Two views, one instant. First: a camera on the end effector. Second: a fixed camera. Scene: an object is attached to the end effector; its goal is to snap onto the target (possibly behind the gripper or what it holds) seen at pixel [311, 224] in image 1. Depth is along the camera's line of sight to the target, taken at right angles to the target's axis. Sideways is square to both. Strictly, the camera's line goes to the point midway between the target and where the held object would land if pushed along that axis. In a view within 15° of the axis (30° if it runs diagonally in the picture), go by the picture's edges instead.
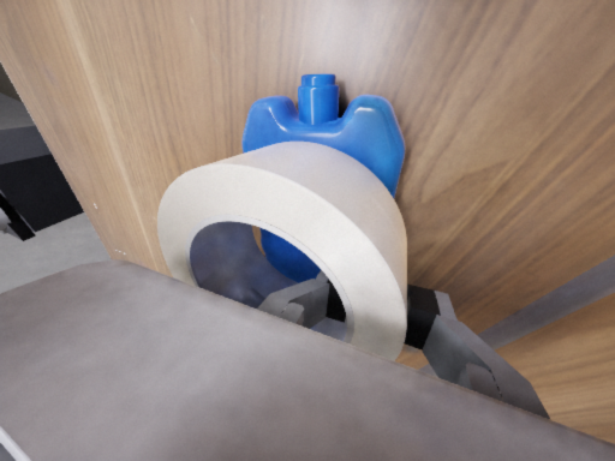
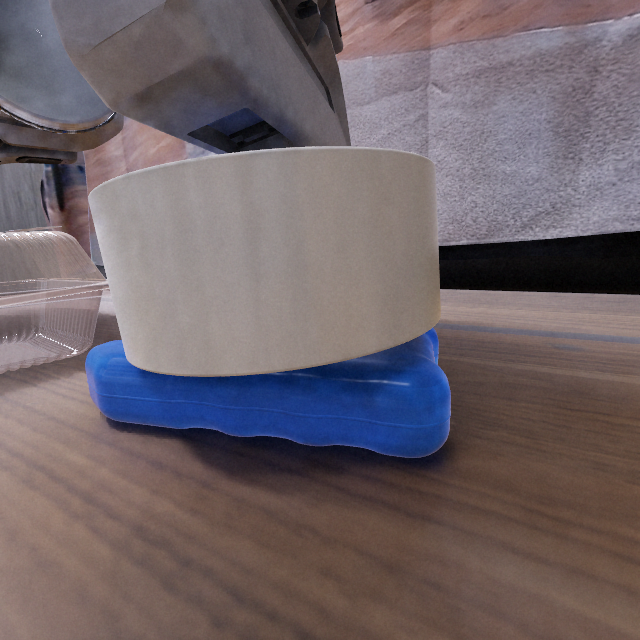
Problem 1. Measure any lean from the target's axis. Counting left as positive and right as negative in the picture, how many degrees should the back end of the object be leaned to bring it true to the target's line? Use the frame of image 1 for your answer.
-4°

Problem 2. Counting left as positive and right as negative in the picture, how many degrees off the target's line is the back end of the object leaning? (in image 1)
4°

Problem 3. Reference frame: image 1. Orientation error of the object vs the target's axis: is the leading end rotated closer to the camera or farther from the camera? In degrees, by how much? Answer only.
Farther, 3 degrees

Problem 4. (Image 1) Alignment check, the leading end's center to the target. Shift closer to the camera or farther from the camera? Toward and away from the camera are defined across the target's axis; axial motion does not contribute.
Closer

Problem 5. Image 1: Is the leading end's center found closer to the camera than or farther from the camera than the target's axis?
Farther
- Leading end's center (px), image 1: (304, 241)
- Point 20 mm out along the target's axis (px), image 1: (298, 244)
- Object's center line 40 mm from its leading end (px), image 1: (271, 285)
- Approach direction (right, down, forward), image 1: [0.34, -0.55, 0.76]
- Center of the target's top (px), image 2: (271, 332)
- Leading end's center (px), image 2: (288, 321)
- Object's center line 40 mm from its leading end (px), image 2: (274, 219)
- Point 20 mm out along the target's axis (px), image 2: (268, 285)
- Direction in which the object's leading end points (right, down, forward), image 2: [0.11, 0.97, 0.21]
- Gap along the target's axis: 6 mm
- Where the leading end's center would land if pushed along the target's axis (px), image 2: (289, 335)
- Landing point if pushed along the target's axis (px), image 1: (307, 235)
